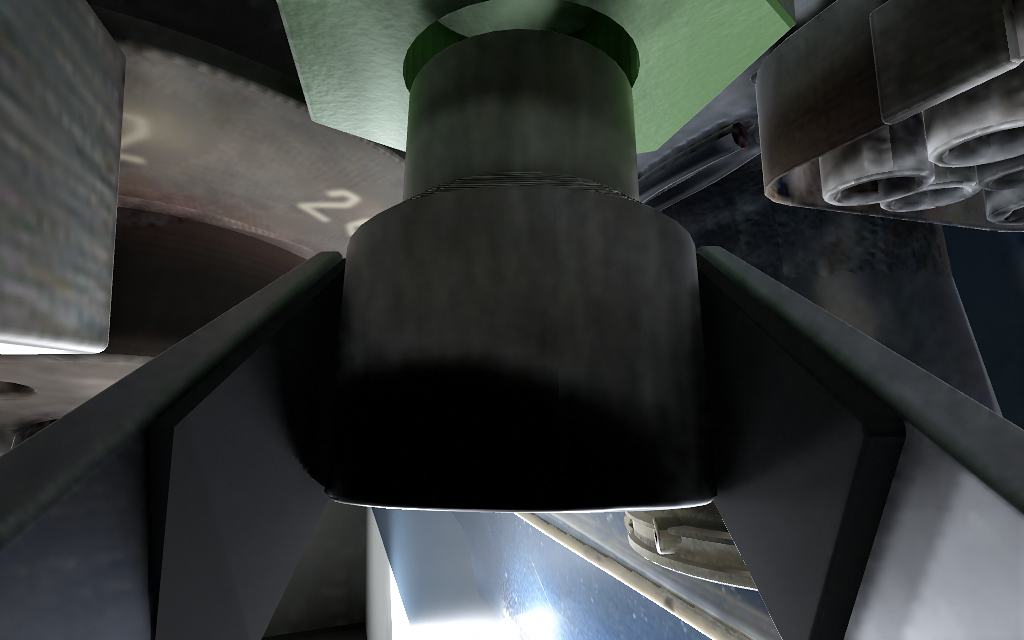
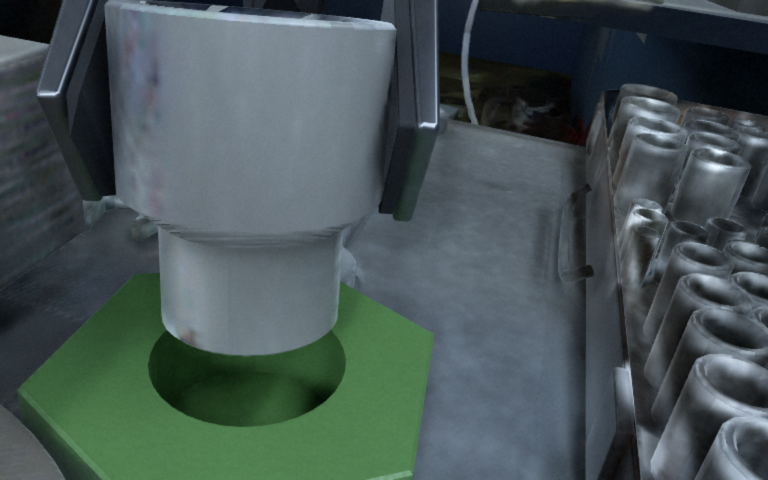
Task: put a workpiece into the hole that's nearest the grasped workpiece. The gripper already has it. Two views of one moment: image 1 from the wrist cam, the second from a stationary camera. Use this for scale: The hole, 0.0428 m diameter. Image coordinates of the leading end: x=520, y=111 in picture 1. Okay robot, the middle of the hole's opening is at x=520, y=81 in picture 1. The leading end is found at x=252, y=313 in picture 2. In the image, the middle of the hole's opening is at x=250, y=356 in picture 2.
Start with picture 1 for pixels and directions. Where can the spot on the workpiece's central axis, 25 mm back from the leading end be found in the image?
x=520, y=243
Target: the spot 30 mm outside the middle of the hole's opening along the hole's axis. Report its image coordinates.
x=525, y=238
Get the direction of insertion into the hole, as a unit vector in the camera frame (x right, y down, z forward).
[-0.02, -0.99, 0.13]
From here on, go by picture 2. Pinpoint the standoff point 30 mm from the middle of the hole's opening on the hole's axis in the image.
x=254, y=238
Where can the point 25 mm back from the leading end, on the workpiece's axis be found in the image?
x=253, y=207
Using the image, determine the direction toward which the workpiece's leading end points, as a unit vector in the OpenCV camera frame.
[-0.09, 0.93, 0.35]
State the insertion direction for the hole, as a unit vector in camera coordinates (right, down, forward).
[-0.12, 0.88, 0.47]
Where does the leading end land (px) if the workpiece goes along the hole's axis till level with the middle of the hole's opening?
x=251, y=343
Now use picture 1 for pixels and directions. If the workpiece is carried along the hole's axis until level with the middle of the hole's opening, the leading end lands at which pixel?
x=519, y=66
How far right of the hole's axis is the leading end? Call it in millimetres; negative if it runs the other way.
-0.2
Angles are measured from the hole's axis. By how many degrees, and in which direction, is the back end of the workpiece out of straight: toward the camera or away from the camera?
8°, toward the camera
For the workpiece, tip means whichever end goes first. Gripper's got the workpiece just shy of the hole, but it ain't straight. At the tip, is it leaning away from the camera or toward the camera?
Away
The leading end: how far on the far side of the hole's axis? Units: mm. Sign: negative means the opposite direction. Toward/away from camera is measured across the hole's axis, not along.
-4.6
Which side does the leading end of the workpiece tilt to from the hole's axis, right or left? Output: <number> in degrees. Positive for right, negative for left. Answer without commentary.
+1
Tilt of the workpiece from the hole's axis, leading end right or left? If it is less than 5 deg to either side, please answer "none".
none
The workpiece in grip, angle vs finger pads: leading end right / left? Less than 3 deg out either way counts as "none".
none
